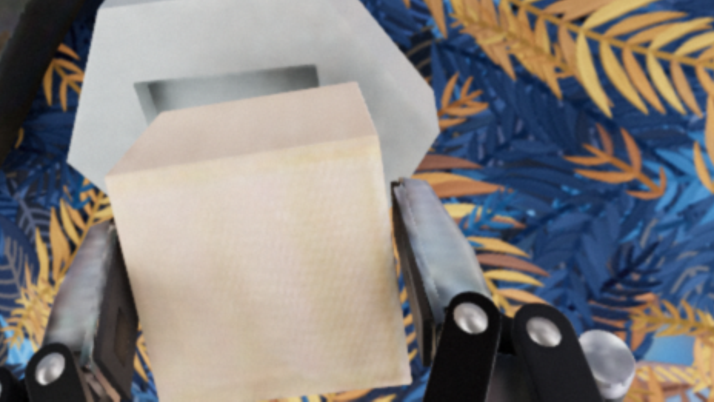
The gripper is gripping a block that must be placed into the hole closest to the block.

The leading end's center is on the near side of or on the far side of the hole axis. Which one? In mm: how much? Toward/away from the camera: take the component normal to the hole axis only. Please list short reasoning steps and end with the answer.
Leading end at [273, 191], hole at [241, 149]
Gap along the axis ≈ 25.7 mm
Pushed straight in, it lands at [282, 140]
Its miss has a component of 16.9 px to the near side
Scale that way ≈ 2.29 px/mm
Offset = 16.9 / 2.29 = 7.4 mm
Answer: near side, 7.4 mm

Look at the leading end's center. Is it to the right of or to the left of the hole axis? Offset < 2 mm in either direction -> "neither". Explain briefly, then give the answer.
Leading end at [273, 191], hole at [241, 149]
Gap along the axis ≈ 25.7 mm
Pushed straight in, it lands at [282, 140]
Its miss has a component of 38.0 px right
Scale that way ≈ 2.93 px/mm
Offset = 38.0 / 2.93 = 13.0 mm
Answer: right

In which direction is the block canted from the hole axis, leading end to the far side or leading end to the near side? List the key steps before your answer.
If it were straight, the block would be seen about 42° from end-on
It's seen about 21° from end-on
Its rear end leans 42 - 21 = 21° to the near side, so its leading end points to the far side
Answer: far side
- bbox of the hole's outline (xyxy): [132, 63, 340, 218]
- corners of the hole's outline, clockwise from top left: [132, 82], [315, 63], [340, 209], [181, 218]
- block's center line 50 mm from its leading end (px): [264, 266]
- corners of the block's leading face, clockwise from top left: [159, 112], [356, 80], [383, 266], [198, 290]
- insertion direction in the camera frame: [0.12, -0.59, 0.80]
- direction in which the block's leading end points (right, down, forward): [0.06, -0.26, 0.96]
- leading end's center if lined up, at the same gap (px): [229, 199]
